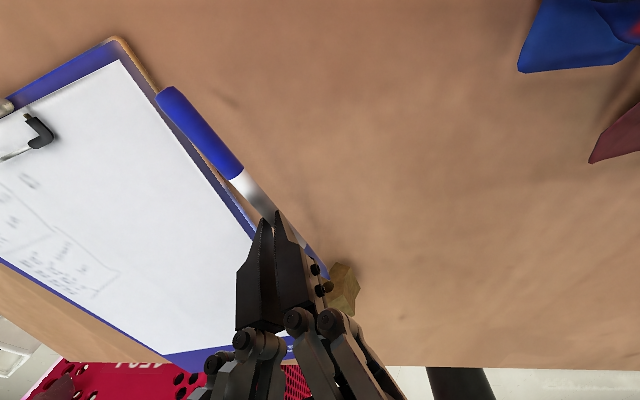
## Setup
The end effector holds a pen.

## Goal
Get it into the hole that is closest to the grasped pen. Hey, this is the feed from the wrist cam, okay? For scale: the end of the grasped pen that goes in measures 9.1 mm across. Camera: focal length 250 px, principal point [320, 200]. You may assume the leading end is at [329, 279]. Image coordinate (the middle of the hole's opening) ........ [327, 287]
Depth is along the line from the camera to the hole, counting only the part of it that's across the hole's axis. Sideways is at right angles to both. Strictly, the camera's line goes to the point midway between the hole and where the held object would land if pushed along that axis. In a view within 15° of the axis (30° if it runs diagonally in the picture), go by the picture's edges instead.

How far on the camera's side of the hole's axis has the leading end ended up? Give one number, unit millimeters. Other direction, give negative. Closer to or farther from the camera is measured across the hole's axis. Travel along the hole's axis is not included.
-0.4

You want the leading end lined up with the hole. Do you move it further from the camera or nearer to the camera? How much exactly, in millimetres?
Nearer, 0.4 mm

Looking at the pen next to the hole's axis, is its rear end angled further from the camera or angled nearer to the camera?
Nearer

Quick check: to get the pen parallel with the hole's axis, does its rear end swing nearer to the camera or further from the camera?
Further

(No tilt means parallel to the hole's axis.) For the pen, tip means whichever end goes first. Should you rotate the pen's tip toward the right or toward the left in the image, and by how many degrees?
Toward the left, 7°

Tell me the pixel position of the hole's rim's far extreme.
[325, 282]

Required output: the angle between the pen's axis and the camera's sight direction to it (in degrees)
37°

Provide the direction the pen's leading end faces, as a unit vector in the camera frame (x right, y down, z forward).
[0.44, 0.66, 0.61]

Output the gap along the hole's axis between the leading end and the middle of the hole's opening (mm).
5.7 mm

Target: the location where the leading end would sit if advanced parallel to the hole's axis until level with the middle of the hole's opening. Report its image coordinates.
[332, 283]

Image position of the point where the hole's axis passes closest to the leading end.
[325, 282]
